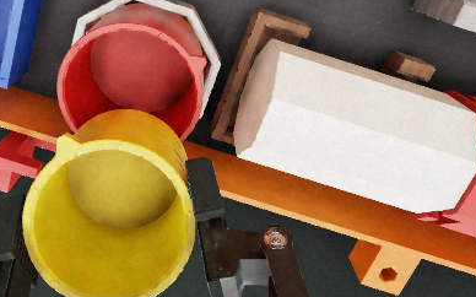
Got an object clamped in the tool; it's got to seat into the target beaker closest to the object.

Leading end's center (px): (125, 171)
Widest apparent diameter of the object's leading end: 126 px
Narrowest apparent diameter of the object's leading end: 123 px
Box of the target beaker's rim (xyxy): [63, 29, 196, 155]
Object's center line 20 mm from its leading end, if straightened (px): (114, 204)
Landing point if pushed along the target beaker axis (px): (128, 160)
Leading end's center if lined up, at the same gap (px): (125, 103)
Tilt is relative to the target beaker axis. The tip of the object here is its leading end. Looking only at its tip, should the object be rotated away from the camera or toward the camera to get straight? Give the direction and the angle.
Toward the camera, 14°
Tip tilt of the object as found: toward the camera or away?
As found, the tip is tilted 14° away from the camera.
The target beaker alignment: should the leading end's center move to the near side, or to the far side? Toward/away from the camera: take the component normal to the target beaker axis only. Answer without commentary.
Near side
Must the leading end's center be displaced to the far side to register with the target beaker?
No
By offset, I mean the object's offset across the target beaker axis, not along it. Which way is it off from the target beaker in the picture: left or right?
Right
